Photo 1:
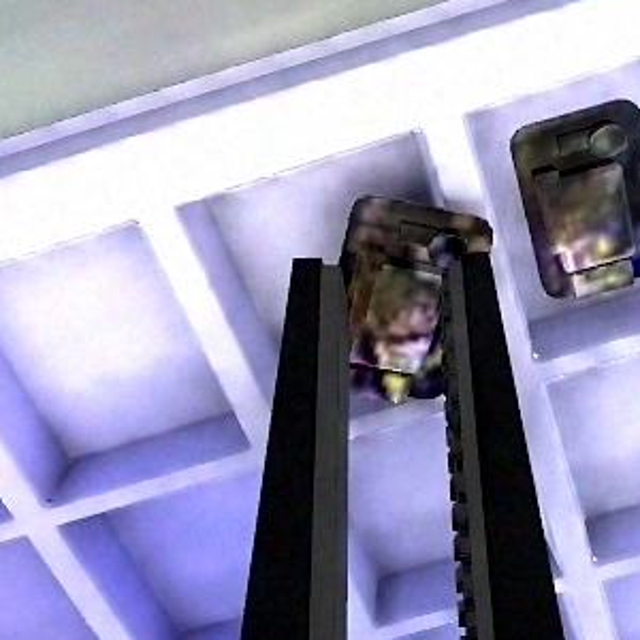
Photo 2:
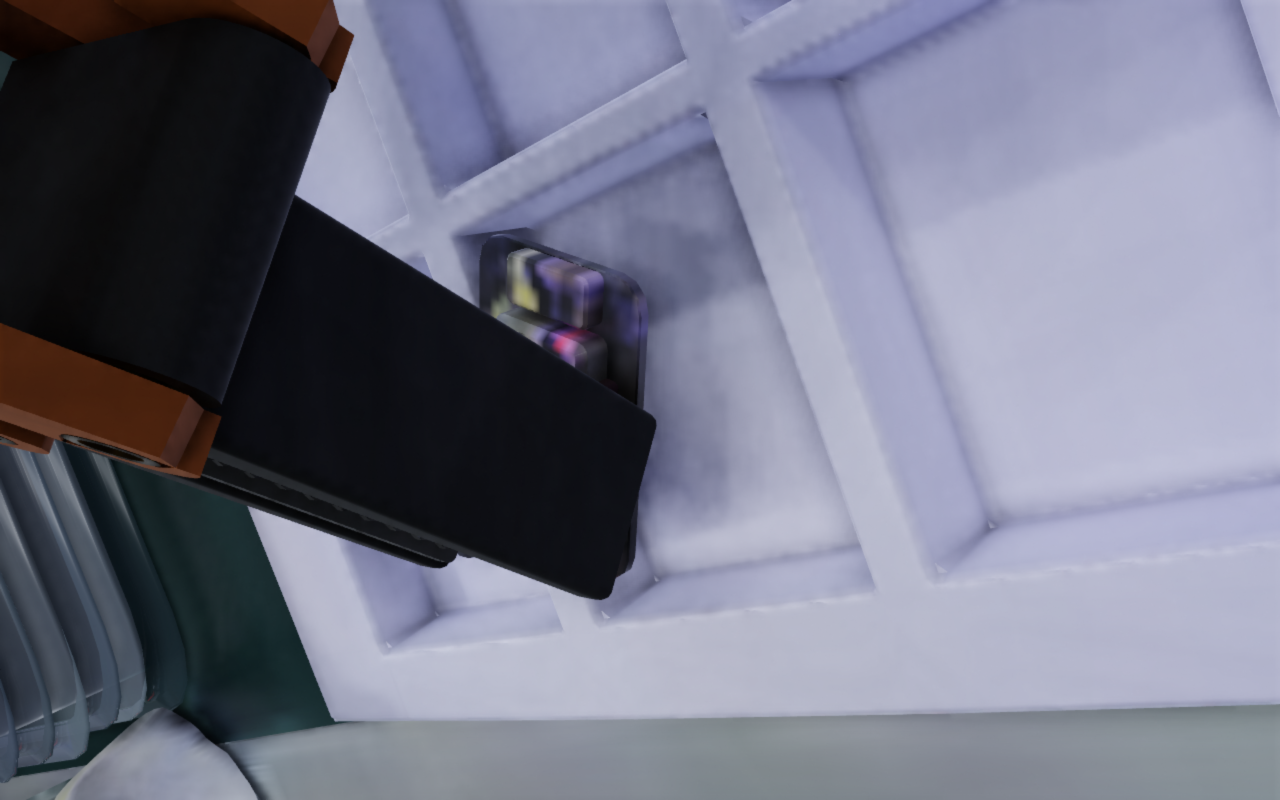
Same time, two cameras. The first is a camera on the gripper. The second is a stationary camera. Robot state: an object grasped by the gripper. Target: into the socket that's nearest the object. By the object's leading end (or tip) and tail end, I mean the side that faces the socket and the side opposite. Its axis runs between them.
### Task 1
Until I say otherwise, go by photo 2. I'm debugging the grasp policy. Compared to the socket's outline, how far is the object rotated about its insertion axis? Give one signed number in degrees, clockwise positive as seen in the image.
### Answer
31°
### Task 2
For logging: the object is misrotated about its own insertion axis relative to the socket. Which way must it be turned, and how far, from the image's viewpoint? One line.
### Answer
counterclockwise 31 degrees
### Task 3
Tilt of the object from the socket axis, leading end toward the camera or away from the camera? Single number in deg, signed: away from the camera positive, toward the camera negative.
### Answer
1
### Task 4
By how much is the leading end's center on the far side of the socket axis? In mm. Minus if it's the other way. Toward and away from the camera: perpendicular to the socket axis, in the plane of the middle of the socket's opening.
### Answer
9.9
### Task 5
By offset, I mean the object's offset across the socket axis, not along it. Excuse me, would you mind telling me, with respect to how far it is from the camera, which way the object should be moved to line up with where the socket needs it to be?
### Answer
Nearer the camera
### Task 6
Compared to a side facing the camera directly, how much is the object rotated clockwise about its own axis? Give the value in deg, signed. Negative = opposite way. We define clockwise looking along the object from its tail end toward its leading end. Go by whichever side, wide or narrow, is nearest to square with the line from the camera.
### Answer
35
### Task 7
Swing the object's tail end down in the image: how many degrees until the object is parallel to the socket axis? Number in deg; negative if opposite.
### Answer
-1
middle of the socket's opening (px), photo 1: (347, 296)
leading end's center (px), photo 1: (401, 300)
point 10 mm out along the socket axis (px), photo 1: (346, 324)
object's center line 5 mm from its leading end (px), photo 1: (402, 314)
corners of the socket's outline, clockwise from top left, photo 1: (172, 207), (422, 126), (501, 374), (283, 439)
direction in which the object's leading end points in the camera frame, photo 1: [-0.04, -0.34, 0.94]
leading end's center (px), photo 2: (560, 406)
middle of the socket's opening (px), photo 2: (642, 396)
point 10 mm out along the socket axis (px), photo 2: (584, 420)
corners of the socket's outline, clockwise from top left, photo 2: (449, 234), (701, 104), (876, 591), (595, 627)
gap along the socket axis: 4.0 mm
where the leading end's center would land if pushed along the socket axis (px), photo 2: (583, 397)
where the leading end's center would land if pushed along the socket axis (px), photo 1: (400, 290)
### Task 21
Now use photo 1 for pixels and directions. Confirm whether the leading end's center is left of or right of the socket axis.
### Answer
right
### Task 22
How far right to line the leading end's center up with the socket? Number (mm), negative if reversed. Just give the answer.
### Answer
-10.2
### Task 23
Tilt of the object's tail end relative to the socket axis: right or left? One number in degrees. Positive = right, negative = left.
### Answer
-1
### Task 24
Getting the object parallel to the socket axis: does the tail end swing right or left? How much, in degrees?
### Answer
right, 1 degree
